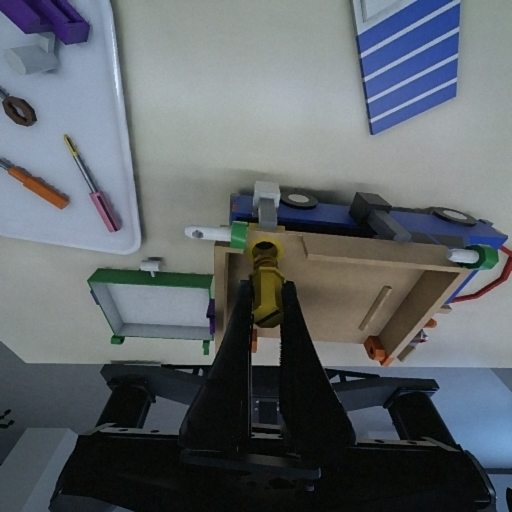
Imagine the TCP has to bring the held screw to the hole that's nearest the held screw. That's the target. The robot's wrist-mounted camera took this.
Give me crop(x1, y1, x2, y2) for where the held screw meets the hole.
crop(220, 210, 350, 340)
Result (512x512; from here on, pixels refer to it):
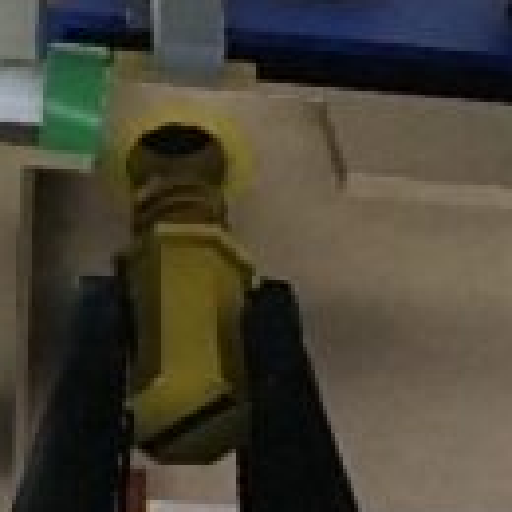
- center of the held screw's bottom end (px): (179, 204)
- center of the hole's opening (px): (176, 170)
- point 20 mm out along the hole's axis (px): (180, 237)
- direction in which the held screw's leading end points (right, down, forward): [0.01, -0.58, 0.81]
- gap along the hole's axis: 2.3 mm
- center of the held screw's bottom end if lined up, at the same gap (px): (177, 177)
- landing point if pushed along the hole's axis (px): (178, 196)
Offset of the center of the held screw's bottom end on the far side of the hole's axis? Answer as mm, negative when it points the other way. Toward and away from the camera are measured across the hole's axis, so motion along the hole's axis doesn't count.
6.3
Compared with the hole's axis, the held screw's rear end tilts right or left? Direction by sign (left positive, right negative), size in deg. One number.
0
